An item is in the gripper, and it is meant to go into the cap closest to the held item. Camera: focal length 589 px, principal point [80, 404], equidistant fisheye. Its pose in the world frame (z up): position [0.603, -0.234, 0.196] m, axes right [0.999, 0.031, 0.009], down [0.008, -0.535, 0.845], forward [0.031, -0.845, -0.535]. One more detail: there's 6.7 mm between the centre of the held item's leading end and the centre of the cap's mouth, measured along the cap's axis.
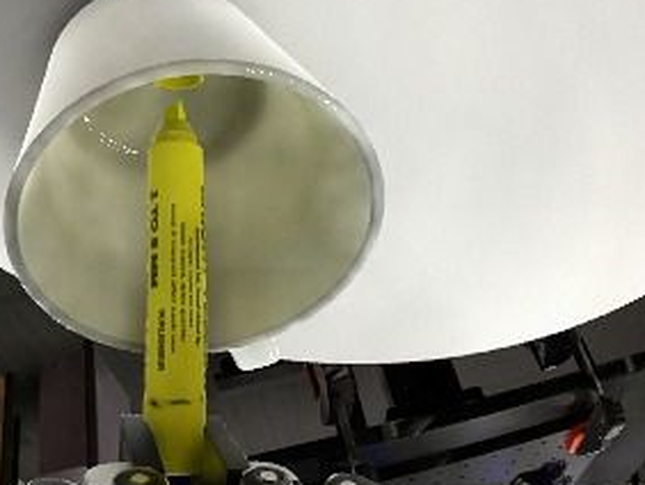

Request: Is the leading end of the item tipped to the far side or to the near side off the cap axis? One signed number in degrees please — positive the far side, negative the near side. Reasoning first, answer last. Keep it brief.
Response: If it were straight, the item would be seen about 67° from end-on
It's seen about 65° from end-on
Its back end leans 67 - 65 = 2° to the near side, so its leading end points to the far side
Final answer: 2
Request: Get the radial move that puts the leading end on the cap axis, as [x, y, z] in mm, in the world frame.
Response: [-0.1, 1.8, 1.4]
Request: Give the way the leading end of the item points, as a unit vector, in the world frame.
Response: [0.00, 0.60, -0.80]
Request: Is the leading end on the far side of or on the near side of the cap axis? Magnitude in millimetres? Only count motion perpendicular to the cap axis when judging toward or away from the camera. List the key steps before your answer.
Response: Leading end at [175, 101], cap at [175, 79]
Gap along the axis ≈ 6.7 mm
Pushed straight in, it lands at [174, 82]
Its miss has a component of 3.0 px to the far side
Scale that way ≈ 1.35 px/mm
Offset = 3.0 / 1.35 = 2.2 mm
Final answer: far side, 2.2 mm
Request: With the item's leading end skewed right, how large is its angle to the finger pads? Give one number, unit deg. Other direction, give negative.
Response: 0
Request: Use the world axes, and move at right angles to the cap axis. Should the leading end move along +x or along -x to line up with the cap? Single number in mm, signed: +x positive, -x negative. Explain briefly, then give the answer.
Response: Move right ≈ 0.3 mm, along [0.98, 0.15, 0.12]
Move to the far side ≈ -2.2 mm, along [0.19, -0.76, -0.61]
x: 0.3 × 0.98 + -2.2 × 0.19 = -0.1 mm
Final answer: -0.1
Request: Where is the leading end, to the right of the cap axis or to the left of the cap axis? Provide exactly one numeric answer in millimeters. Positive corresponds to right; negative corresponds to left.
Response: -0.3
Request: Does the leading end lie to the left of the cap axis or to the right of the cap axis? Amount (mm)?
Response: left, 0.3 mm
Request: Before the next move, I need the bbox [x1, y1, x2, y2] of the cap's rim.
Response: [151, 68, 200, 88]
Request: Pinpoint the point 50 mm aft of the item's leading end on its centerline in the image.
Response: [178, 262]
